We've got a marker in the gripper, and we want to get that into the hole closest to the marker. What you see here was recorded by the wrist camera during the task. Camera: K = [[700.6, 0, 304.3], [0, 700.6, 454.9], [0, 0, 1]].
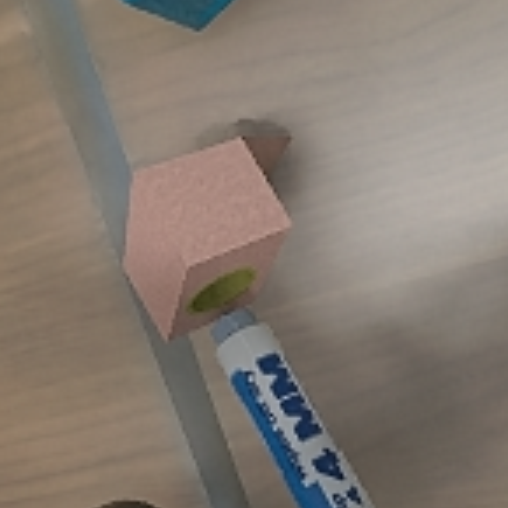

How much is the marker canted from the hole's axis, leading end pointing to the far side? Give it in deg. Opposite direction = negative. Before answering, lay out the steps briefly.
If it were straight, the marker would be seen about 73° from end-on
It's seen about 68° from end-on
Its rear end leans 73 - 68 = 5° to the near side, so its leading end points to the far side
=> 5

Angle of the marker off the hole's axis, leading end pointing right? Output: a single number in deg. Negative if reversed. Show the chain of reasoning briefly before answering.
Leading end at (225,311)
50 mm back along its center line: (313,466)
If it were straight, that would be at (316,466)
The difference has a component of 2.1 px left
At about 3.7 px/mm, that's 2.1 / 3.7 = 0.6 mm
Its rear end leans asin(0.6 / 50) = 1° that way, so its leading end points right
=> 1

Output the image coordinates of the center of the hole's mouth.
(221,291)

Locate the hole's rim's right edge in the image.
(252,274)

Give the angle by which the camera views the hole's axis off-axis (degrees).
71

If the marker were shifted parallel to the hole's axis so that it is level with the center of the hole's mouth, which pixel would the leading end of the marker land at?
(223,306)
